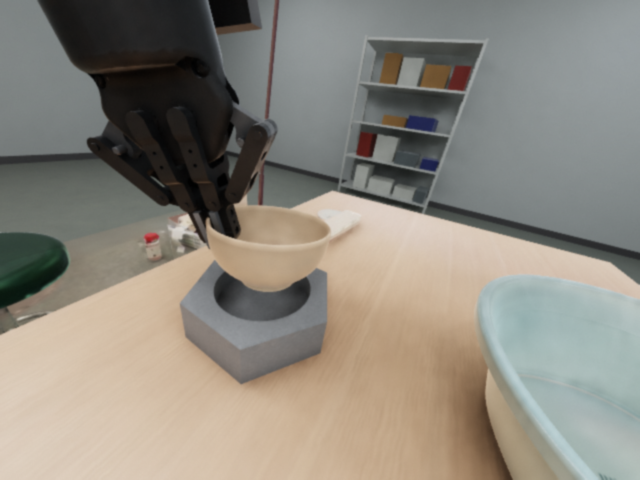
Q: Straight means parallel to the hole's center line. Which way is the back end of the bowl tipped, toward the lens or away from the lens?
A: Away from the lens
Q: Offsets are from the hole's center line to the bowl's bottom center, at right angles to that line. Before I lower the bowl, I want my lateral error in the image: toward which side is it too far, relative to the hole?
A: The right.
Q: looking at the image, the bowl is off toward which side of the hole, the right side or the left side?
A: the right side
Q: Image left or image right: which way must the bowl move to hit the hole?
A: Image left
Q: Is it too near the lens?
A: No
